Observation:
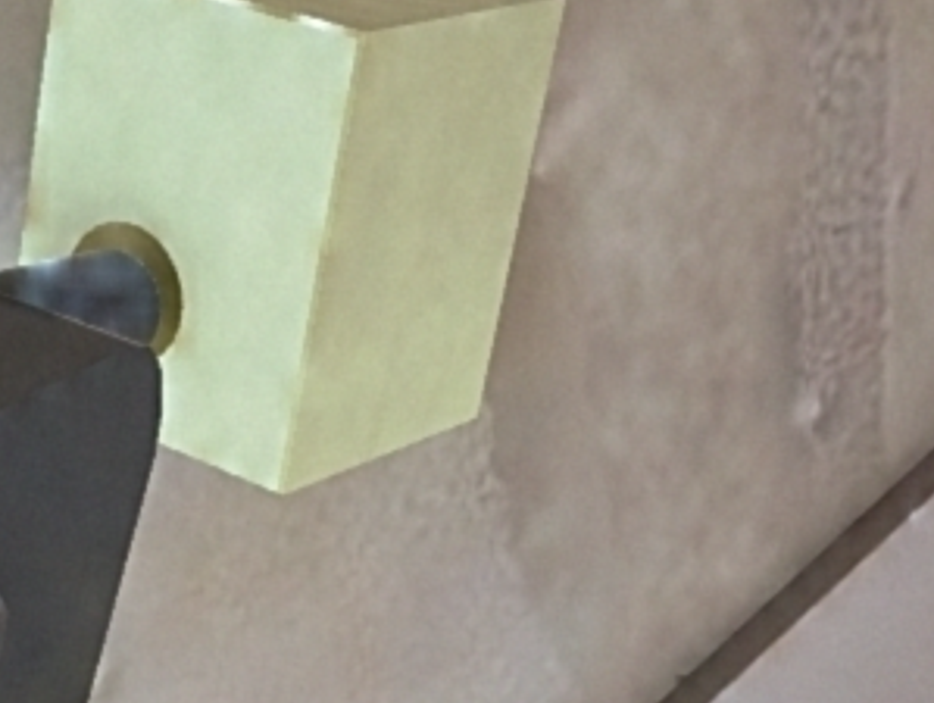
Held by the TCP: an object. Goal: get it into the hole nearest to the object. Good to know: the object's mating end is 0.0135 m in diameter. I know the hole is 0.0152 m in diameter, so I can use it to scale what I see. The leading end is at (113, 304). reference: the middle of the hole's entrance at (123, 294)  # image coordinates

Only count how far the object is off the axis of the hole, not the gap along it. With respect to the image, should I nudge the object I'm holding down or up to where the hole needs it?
up
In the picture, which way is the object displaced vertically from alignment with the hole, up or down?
Down
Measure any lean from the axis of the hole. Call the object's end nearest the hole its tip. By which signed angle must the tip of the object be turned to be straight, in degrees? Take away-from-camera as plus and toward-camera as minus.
-9.3°
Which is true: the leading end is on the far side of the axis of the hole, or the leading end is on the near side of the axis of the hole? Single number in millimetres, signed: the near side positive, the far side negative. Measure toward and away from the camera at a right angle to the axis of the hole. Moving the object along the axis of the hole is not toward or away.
-0.3
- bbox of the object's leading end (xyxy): [63, 247, 165, 361]
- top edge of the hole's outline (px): (103, 222)
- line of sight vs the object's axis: 30.9°
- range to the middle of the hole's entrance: 24.8 cm
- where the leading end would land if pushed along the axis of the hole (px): (122, 301)
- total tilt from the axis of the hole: 9.3°
